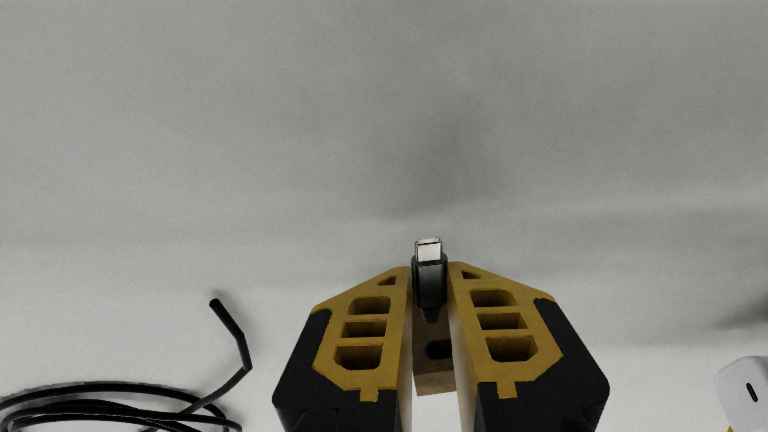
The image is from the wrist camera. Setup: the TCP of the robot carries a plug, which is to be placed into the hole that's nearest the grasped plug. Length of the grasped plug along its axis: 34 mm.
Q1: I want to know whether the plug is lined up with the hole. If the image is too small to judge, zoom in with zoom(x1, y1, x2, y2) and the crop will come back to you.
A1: zoom(300, 180, 520, 400)
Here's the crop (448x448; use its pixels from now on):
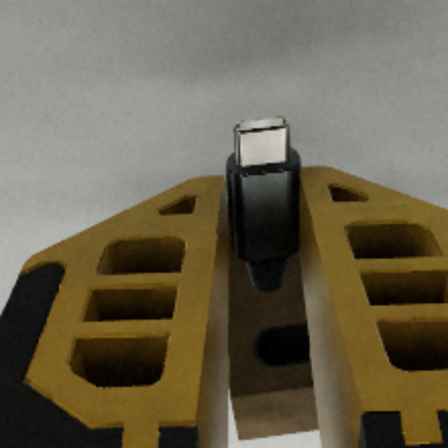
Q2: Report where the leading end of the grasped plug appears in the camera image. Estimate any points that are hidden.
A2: [267, 282]
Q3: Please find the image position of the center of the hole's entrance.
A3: [289, 344]
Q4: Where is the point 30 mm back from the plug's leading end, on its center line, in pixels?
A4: [262, 145]
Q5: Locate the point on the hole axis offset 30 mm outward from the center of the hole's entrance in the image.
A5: [285, 273]
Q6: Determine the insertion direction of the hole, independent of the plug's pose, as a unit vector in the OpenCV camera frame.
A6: [0.12, 0.60, 0.79]
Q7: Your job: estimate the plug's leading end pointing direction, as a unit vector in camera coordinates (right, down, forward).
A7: [0.08, 0.80, 0.60]
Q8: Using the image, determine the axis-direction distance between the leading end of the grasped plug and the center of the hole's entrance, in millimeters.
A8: 28.0 mm
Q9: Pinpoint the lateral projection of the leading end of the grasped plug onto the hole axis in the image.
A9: [285, 278]
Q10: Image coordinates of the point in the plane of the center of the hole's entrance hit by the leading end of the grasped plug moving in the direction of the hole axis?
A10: [273, 348]
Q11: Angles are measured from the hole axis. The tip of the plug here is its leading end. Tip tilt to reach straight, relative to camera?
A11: 16° away from the camera.
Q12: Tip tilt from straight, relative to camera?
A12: 16° toward the camera.
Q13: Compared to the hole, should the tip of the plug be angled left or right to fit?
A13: Right.
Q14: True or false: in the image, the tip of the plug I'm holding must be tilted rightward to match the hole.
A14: True
